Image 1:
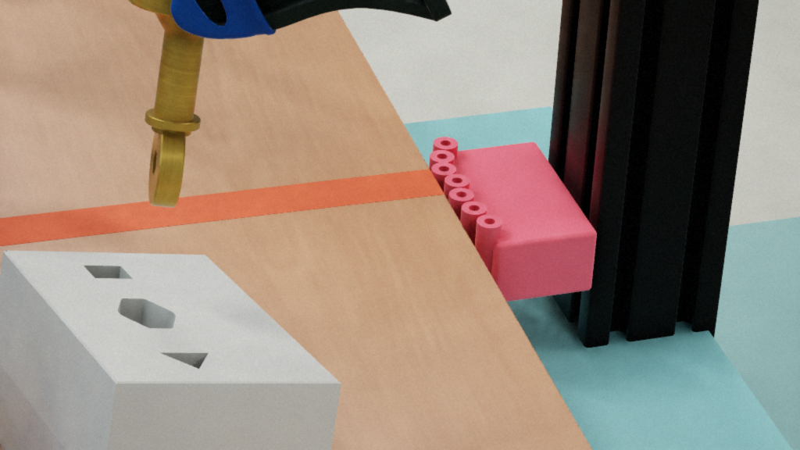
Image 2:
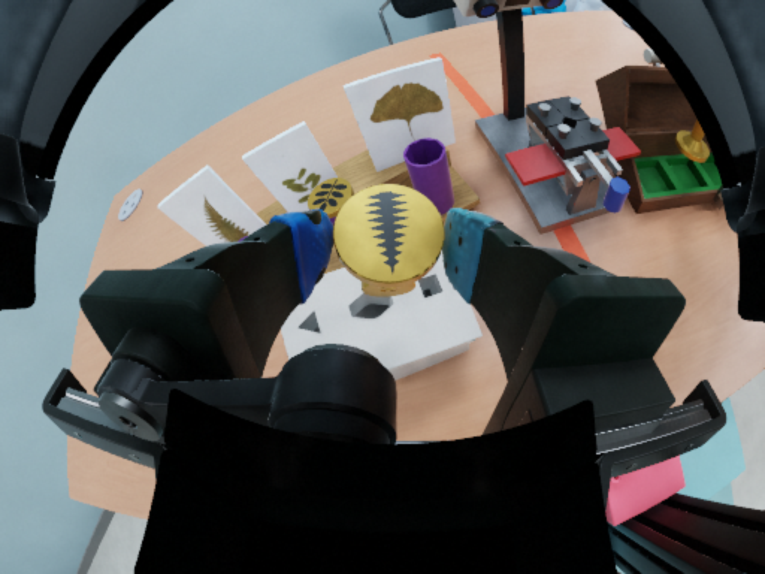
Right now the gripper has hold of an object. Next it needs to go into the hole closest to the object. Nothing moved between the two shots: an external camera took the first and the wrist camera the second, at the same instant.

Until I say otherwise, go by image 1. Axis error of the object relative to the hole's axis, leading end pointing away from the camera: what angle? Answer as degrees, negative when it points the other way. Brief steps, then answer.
If it were straight, the object would be seen about 74° from end-on
It's seen about 73° from end-on
Its rear end leans 74 - 73 = 1° toward the camera, so its leading end points away from the camera
Final answer: 1

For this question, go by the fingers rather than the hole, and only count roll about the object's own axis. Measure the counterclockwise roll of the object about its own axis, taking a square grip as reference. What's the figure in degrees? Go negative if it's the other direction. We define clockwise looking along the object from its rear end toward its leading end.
5

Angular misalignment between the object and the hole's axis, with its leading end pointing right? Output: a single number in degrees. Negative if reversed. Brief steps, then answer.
Leading end at [161, 204]
50 mm back along its center line: [181, 57]
If it were straight, that would be at [181, 56]
The difference has a component of 0.0 px left
At about 3.12 px/mm, that's 0.0 / 3.12 = 0.0 mm
Its rear end leans asin(0.0 / 50) = 0° that way
Final answer: 0

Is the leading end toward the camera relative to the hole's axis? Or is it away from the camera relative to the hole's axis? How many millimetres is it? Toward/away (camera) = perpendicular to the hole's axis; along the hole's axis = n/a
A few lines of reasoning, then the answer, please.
Image 1: leading end at [161, 204], hole at [146, 313]
Image 2: leading end at [388, 290], hole at [371, 304]
Let g be the gap along the axis, d the offset away from image 1's camera, and s the offset to the right in image 1
s ≈ -0.1 mm
In image 1 it looks 35.8 mm out along the axis: 0.95 g + 0.31 d = 35.8
In image 2 it looks 10.5 mm across the axis (right is positive): 0.98 d - 0.18 s = 10.5
Solving: g = 34.2 mm, d = 10.7 mm
Final answer: Away, 10.7 mm

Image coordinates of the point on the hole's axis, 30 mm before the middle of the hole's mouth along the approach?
[158, 226]

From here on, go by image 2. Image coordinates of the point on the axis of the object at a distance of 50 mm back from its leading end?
[388, 254]

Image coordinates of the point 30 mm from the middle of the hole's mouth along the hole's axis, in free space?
[369, 291]

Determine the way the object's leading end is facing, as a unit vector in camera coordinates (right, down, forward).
[0.01, 0.30, 0.95]

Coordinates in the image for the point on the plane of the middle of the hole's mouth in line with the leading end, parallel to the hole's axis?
[387, 305]

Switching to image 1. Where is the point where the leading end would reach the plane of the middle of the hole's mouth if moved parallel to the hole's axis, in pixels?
[147, 303]

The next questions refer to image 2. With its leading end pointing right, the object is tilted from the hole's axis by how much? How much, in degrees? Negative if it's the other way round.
1
